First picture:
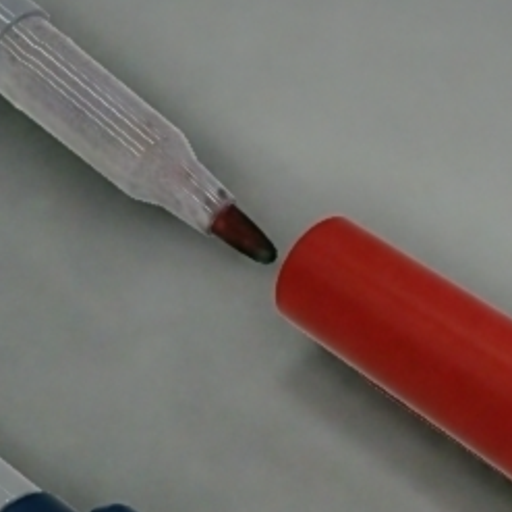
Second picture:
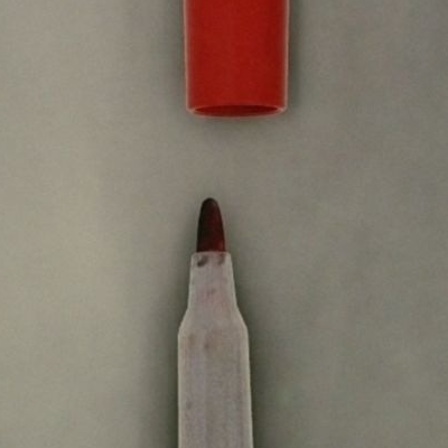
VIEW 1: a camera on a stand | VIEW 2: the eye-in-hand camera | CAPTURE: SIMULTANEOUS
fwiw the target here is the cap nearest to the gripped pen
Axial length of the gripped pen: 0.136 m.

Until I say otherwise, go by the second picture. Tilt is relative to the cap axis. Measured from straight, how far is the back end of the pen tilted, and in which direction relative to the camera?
12.4°, toward the camera
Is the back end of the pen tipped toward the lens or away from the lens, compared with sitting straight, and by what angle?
Toward the lens, 12.4°
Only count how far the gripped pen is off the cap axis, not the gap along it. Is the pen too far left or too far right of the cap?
left
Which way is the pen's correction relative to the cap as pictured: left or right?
Right
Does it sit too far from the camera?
Yes.
